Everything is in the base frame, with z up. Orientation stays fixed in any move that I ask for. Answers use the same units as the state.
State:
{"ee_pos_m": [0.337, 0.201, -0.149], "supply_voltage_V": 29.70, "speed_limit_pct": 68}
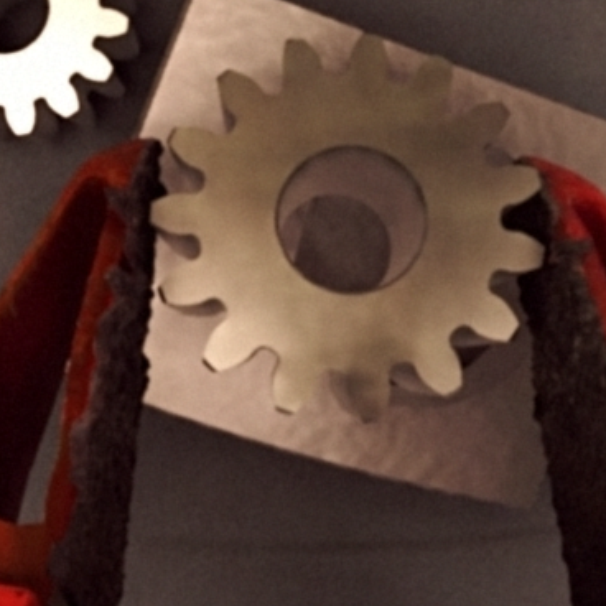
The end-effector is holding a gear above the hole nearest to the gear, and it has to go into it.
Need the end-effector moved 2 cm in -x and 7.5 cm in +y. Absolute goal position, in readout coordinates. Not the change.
[0.317, 0.276, -0.149]
